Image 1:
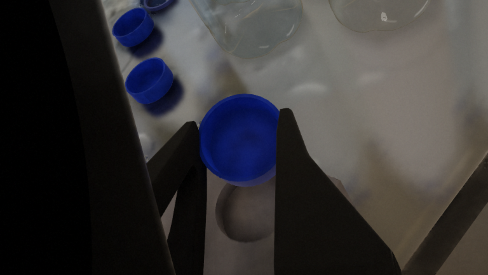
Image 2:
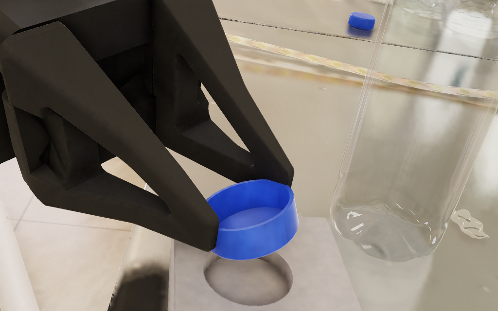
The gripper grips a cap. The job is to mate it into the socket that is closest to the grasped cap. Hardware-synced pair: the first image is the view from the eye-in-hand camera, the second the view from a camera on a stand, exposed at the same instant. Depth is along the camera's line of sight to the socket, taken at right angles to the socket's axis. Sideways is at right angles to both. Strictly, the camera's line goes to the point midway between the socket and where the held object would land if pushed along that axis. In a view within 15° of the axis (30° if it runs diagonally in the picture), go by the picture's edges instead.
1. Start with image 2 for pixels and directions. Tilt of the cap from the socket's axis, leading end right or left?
Right
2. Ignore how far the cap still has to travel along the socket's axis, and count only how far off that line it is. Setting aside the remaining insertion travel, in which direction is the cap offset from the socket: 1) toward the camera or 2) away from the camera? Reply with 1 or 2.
1
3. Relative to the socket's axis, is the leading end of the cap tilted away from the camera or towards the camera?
Towards
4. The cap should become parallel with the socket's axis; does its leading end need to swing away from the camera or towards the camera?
Away
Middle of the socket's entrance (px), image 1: [252, 202]
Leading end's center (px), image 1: [248, 145]
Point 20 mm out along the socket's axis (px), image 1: [229, 177]
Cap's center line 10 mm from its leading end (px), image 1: [241, 137]
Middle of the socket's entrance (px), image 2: [248, 271]
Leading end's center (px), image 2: [253, 233]
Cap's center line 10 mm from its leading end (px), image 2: [246, 206]
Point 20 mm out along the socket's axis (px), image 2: [257, 227]
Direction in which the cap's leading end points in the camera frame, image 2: [0.21, 0.89, 0.40]
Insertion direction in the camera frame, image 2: [-0.15, 0.85, 0.50]
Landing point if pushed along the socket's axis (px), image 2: [241, 295]
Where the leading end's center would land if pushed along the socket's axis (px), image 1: [276, 182]
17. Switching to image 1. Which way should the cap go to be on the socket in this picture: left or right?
left
